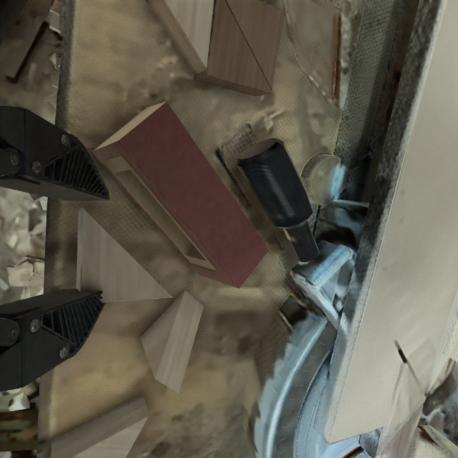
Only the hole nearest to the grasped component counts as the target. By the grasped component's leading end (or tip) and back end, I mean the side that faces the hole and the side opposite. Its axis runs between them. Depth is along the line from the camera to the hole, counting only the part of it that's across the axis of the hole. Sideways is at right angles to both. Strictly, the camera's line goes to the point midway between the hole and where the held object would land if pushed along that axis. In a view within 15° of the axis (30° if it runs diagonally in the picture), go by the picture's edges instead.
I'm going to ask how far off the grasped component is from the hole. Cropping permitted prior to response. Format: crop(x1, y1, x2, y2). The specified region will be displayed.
crop(60, 150, 280, 370)
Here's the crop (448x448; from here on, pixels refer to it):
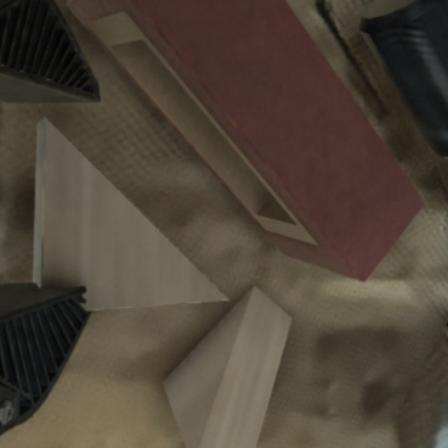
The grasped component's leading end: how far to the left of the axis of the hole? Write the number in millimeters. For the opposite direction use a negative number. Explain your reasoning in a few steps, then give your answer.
Leading end at [134, 212], hole at [206, 138]
Gap along the axis ≈ 31.4 mm
Pushed straight in, it lands at [208, 137]
Its miss has a component of 0.6 px right
Scale that way ≈ 3.33 px/mm
Offset = 0.6 / 3.33 = 0.2 mm
Final answer: -0.2
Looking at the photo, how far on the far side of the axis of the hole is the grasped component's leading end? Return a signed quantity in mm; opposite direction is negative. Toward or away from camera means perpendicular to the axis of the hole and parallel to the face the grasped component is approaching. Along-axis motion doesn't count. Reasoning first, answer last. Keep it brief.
Leading end at [134, 212], hole at [206, 138]
Gap along the axis ≈ 31.4 mm
Pushed straight in, it lands at [208, 137]
Its miss has a component of 2.6 px to the near side
Scale that way ≈ 0.95 px/mm
Offset = 2.6 / 0.95 = 2.7 mm
Final answer: -2.7
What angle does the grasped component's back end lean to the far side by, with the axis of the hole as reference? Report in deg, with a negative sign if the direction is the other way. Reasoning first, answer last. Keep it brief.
If it were straight, the grasped component would be seen about 82° from end-on
It's seen about 83° from end-on
Its back end leans 83 - 82 = 1° to the far side, so its leading end points to the near side
Final answer: 1
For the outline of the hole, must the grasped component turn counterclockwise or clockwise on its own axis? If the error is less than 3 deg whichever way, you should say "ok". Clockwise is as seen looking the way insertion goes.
clockwise
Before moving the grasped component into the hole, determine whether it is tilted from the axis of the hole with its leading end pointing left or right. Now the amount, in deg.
1 deg right
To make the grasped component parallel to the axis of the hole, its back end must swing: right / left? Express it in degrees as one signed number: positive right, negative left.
1
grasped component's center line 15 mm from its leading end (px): [94, 251]
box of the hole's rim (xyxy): [109, 39, 298, 225]
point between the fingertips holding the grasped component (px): [62, 212]
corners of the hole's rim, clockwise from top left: [109, 45], [142, 39], [298, 225], [255, 214]
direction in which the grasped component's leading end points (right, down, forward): [0.62, -0.69, 0.38]
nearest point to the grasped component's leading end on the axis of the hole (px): [132, 213]
